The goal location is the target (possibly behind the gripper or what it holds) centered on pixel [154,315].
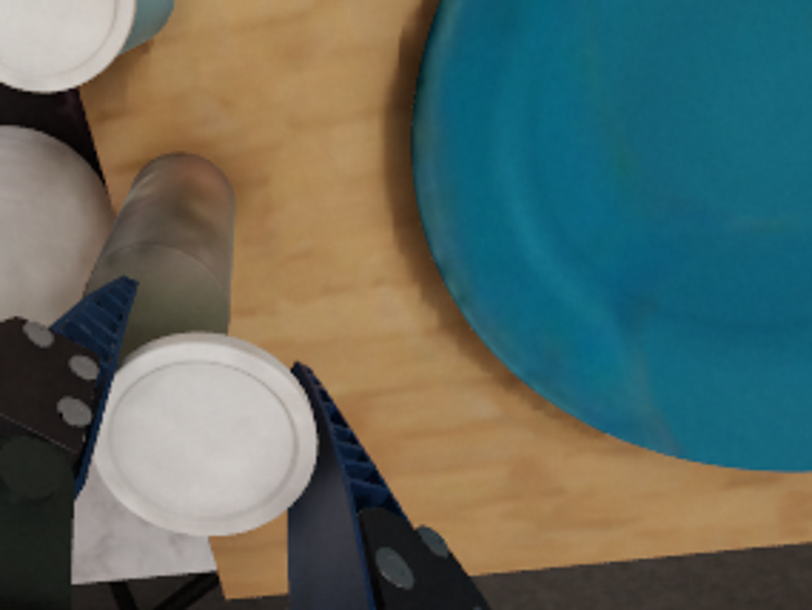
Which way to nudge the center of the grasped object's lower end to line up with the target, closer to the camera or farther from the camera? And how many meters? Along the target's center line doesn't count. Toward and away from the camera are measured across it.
Farther, 0.002 m

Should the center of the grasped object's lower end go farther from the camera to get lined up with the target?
Yes

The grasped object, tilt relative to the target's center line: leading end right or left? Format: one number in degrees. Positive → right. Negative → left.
-0.7
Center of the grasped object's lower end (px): (203, 426)
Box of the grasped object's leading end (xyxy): [95, 330, 313, 515]
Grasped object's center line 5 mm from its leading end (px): (201, 446)
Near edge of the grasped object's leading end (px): (221, 330)
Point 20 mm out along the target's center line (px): (141, 365)
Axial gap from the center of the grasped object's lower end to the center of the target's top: 0.038 m
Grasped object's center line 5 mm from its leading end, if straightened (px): (201, 446)
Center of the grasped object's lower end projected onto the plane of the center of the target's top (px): (212, 317)
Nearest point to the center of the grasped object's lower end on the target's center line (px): (127, 421)
